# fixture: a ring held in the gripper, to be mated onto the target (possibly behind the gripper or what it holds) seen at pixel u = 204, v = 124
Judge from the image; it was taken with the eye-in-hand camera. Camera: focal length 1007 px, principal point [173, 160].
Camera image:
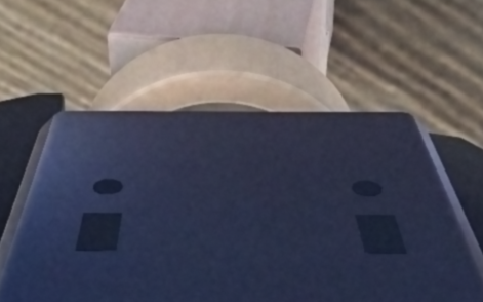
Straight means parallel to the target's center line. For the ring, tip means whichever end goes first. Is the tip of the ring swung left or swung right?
It's swung left.

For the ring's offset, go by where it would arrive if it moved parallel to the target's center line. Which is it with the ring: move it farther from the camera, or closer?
Move it closer to the camera, 1.8 mm.

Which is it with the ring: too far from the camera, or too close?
Too far from the camera, 1.8 mm.

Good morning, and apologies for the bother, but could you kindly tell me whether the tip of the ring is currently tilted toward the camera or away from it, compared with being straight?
Away

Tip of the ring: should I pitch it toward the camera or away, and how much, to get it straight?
Toward, 14°
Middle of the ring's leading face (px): [217, 169]
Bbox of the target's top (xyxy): [103, 30, 305, 211]
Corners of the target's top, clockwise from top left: [103, 30], [305, 47], [296, 211], [116, 190]
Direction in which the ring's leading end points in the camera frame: [0.03, -0.42, 0.91]
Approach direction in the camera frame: [0.22, -0.58, 0.79]
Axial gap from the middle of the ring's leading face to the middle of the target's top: 0.71 cm
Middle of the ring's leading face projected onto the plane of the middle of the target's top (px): [226, 141]
